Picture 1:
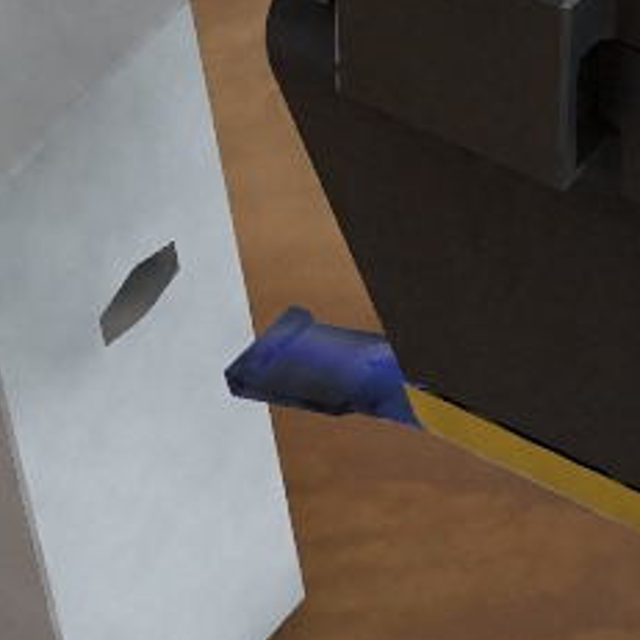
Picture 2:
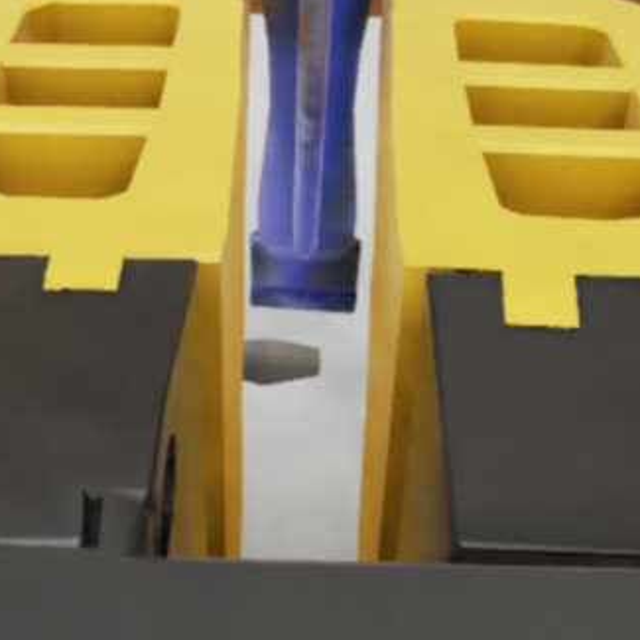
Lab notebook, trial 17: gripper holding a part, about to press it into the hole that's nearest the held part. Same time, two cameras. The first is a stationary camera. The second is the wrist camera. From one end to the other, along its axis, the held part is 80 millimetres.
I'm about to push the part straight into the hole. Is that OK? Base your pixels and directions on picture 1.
No. Tilt the part's tail end 5° down in the image and 7° away from the camera, pivoting on its leading end. Move the part 1 mm up in the image and 5 mm away from the camera. Then slide it straight in.
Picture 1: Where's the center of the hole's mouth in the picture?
(139, 291)
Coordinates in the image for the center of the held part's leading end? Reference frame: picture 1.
(260, 349)
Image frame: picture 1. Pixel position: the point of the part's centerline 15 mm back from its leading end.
(388, 377)
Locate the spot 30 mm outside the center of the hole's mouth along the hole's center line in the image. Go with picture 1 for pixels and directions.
(400, 380)
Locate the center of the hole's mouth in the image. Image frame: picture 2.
(265, 361)
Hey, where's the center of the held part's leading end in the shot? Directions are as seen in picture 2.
(303, 298)
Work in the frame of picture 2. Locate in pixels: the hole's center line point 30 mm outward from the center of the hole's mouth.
(262, 209)
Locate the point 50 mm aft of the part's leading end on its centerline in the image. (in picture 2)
(314, 54)
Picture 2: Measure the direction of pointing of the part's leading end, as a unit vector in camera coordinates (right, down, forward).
[0.00, 0.53, 0.85]
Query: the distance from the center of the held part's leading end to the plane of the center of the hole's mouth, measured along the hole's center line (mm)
18 mm
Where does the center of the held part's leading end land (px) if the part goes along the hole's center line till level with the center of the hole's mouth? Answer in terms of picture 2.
(302, 382)
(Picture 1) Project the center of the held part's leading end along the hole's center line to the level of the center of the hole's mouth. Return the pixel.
(109, 298)
